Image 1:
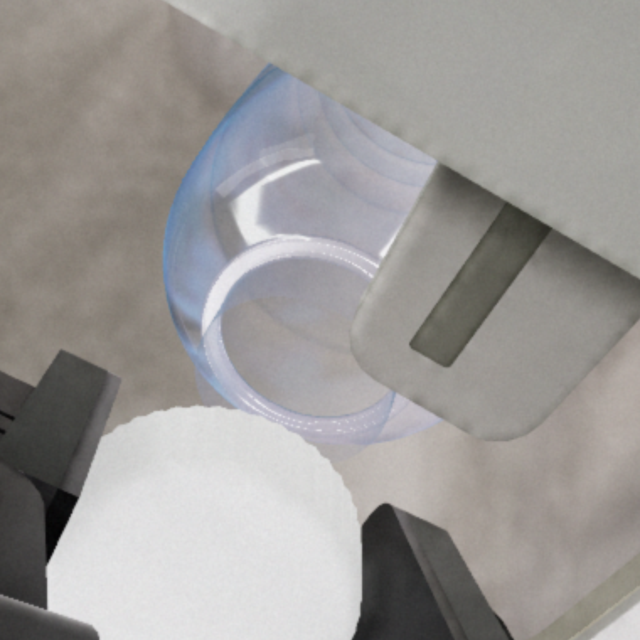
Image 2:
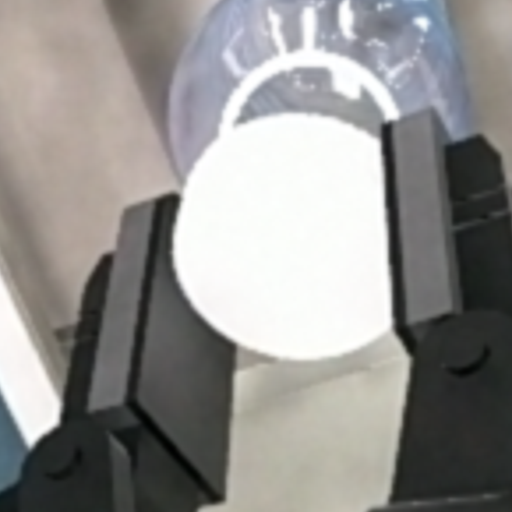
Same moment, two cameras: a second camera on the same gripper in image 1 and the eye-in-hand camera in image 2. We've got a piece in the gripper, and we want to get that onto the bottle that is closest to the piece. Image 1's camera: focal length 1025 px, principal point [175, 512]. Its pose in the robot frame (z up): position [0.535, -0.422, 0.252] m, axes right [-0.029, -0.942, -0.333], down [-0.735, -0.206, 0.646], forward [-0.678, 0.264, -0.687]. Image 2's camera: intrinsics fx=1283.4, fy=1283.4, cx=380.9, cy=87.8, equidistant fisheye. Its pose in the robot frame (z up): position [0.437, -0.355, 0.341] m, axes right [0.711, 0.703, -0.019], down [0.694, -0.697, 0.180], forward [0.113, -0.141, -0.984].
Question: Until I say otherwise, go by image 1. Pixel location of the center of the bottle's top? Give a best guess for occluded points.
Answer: [309, 345]
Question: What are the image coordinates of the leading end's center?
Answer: [206, 541]
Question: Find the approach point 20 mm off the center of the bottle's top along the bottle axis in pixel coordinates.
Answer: [268, 435]
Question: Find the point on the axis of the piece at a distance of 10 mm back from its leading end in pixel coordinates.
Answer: [197, 599]
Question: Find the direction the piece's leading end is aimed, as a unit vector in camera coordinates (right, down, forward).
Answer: [0.12, -0.53, 0.84]
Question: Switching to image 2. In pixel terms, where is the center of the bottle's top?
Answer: [311, 143]
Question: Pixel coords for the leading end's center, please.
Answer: [302, 218]
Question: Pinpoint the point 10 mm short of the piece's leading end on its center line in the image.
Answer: [294, 261]
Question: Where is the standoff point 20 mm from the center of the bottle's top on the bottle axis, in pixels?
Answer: [301, 174]
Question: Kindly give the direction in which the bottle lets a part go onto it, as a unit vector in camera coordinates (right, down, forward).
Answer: [0.02, -0.18, 0.98]
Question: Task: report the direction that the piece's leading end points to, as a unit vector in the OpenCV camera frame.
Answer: [0.05, -0.45, 0.89]
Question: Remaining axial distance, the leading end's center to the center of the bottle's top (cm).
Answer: 4.10 cm
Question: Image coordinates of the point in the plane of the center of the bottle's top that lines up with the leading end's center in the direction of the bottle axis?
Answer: [322, 148]
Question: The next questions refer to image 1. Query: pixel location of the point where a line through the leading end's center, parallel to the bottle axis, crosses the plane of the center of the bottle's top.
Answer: [304, 333]
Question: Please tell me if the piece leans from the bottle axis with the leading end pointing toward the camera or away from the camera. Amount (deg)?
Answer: 14° away
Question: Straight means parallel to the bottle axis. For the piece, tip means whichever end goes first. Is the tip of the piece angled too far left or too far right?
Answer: Too far left
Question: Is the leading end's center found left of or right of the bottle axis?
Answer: left
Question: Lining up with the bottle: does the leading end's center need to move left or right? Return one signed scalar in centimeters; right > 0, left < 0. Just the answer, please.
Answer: 0.13
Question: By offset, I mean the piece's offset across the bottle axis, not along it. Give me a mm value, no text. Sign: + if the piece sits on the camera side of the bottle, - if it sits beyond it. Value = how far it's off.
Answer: 1.4
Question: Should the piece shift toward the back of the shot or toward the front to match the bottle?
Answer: Toward the back
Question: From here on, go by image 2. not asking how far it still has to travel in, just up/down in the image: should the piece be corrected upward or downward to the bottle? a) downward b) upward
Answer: b
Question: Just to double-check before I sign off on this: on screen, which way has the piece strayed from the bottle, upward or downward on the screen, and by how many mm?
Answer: Downward, 0.7 mm
